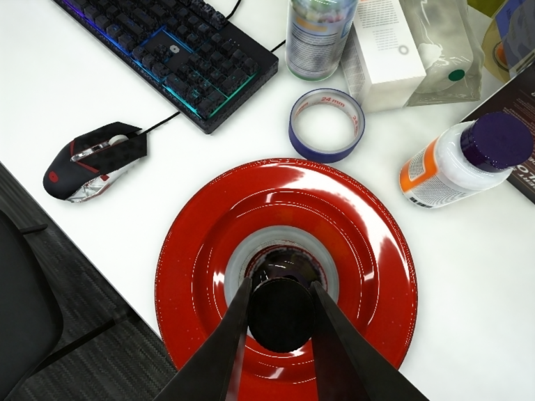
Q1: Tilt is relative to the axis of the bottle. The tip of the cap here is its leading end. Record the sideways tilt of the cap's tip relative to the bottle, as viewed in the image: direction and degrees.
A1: Left, 3°
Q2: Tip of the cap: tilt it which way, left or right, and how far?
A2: 3° to the right
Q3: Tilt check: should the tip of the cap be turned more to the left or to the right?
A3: right
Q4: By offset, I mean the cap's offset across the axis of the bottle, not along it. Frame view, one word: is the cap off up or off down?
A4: down
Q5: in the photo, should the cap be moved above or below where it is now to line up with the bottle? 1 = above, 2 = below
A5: 1
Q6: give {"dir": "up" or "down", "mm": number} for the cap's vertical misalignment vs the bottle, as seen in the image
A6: {"dir": "down", "mm": 5}
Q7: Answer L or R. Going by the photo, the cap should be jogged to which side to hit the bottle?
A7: R
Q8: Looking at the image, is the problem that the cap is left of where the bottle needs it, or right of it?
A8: It's left of it.
